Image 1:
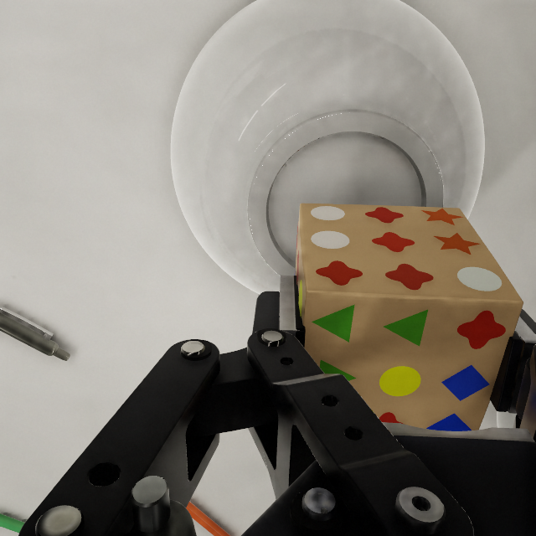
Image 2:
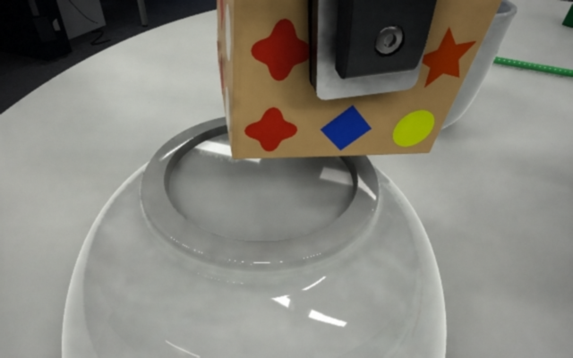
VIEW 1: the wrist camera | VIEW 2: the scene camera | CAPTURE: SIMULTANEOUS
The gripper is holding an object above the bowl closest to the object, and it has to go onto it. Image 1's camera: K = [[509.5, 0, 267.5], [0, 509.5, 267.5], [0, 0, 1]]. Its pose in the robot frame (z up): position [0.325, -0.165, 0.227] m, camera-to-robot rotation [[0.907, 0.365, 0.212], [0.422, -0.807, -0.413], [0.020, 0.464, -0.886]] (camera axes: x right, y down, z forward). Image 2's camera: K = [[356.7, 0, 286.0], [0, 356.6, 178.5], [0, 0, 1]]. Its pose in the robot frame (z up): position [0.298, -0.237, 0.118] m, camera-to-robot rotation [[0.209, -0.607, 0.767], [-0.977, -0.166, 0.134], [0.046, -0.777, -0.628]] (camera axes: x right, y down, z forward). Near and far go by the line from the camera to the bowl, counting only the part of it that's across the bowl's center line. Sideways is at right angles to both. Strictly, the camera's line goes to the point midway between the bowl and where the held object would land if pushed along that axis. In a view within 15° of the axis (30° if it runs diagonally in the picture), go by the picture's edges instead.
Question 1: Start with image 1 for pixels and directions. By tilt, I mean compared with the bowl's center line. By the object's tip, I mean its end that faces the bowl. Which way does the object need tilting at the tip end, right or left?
Left
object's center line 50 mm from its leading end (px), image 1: (394, 368)
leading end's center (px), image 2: (311, 105)

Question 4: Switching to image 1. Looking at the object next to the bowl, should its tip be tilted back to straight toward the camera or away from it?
Its tip should be tilted back away from the camera.
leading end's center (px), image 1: (369, 272)
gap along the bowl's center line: 20.3 mm
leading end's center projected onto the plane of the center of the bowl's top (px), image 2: (305, 158)

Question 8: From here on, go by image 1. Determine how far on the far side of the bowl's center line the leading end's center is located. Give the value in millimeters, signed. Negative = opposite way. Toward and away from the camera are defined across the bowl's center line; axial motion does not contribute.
17.7

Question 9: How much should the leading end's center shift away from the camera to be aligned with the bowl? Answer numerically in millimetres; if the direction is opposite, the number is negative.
-17.7
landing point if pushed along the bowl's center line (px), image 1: (359, 248)
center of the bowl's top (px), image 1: (344, 209)
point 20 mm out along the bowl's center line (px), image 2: (263, 121)
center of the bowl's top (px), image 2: (262, 176)
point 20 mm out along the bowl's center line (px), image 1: (353, 230)
